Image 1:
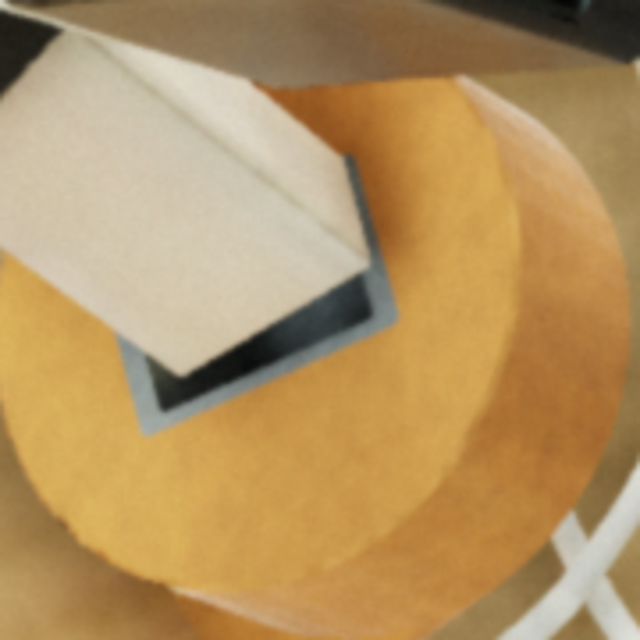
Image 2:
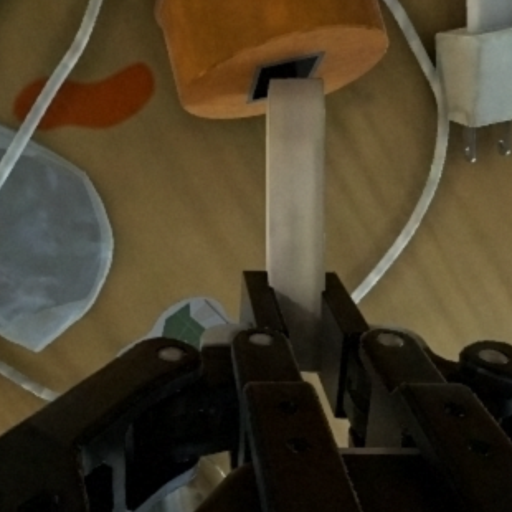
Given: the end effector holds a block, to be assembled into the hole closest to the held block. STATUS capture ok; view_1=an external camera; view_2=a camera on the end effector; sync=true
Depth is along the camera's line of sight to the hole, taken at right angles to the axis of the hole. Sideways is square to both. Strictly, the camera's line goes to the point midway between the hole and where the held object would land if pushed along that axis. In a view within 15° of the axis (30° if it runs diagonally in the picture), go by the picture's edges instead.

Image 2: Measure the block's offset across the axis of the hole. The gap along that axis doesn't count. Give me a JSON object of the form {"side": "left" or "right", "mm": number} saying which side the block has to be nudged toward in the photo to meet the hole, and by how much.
{"side": "left", "mm": 1.9}
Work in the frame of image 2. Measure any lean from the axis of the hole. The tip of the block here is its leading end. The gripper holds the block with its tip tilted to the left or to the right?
The tip is tilted to the right.
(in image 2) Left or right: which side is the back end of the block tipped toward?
Left
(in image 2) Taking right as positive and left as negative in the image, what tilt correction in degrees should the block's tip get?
-14.1°
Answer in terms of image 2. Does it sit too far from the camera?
No.
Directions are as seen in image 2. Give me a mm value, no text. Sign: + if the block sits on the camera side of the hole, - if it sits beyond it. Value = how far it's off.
4.6
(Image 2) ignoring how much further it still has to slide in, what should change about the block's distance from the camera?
make it farther
